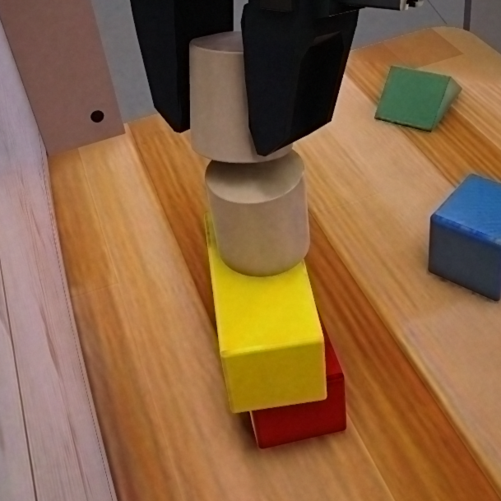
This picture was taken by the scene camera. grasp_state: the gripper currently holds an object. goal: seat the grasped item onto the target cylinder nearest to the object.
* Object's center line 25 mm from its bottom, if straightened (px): (230, 70)
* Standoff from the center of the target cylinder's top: 4.7 mm
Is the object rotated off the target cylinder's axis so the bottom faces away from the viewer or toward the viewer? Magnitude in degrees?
Toward, 17°
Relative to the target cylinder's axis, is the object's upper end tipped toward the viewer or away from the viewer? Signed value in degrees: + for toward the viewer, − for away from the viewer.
-17
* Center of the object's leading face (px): (241, 146)
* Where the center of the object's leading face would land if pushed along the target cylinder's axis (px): (243, 159)
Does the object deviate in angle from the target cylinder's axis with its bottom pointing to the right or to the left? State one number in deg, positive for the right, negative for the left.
-8
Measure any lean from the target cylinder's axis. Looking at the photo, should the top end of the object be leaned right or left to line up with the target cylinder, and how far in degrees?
Left, 8°
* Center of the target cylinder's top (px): (253, 169)
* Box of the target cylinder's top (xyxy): [204, 139, 304, 202]
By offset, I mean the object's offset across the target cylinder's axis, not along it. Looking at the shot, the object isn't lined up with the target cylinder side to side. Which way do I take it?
Right
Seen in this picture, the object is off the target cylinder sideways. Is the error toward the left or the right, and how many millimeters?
Toward the left, 2.6 mm
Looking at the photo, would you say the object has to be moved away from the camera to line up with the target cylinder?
No
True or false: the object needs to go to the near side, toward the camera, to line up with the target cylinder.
True
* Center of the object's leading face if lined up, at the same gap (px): (252, 156)
